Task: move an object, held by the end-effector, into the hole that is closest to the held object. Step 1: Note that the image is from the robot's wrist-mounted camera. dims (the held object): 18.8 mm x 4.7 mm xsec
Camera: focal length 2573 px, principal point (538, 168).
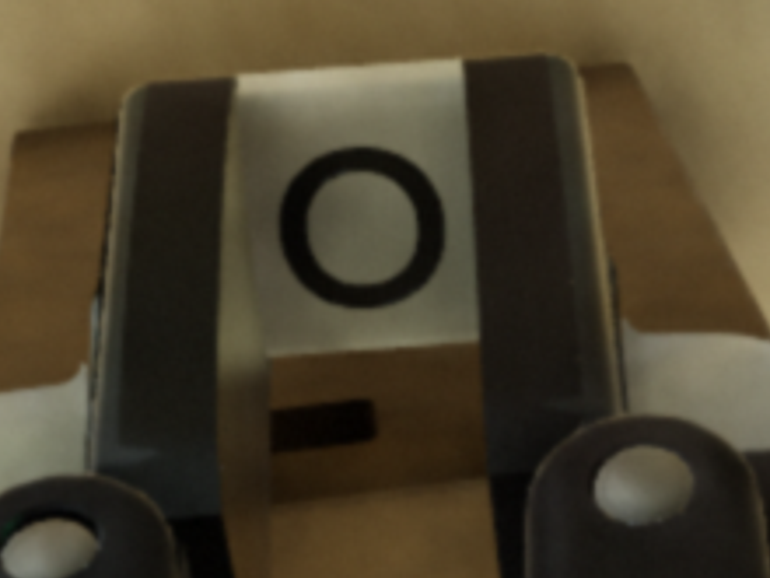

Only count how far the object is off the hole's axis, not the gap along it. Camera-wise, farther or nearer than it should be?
Nearer
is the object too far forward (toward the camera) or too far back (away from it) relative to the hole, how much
too far forward, 2.1 mm
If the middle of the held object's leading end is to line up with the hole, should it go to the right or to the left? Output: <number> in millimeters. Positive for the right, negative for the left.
-10.6
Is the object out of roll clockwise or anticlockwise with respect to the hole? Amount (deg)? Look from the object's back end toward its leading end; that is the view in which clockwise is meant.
clockwise, 6 deg
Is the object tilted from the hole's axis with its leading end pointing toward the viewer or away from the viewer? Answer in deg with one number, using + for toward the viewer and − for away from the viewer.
1
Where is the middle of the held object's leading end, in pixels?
(373, 339)
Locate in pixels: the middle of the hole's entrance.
(227, 437)
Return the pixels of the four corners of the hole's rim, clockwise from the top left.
(77, 434), (373, 397), (381, 440), (74, 479)
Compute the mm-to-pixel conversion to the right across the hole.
14.7
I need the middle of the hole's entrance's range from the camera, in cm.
17.9 cm
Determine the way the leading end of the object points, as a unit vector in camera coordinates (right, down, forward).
[0.07, 0.93, 0.36]
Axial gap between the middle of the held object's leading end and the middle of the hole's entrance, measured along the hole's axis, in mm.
7.0 mm
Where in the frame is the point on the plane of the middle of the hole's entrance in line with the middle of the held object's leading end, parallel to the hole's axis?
(383, 431)
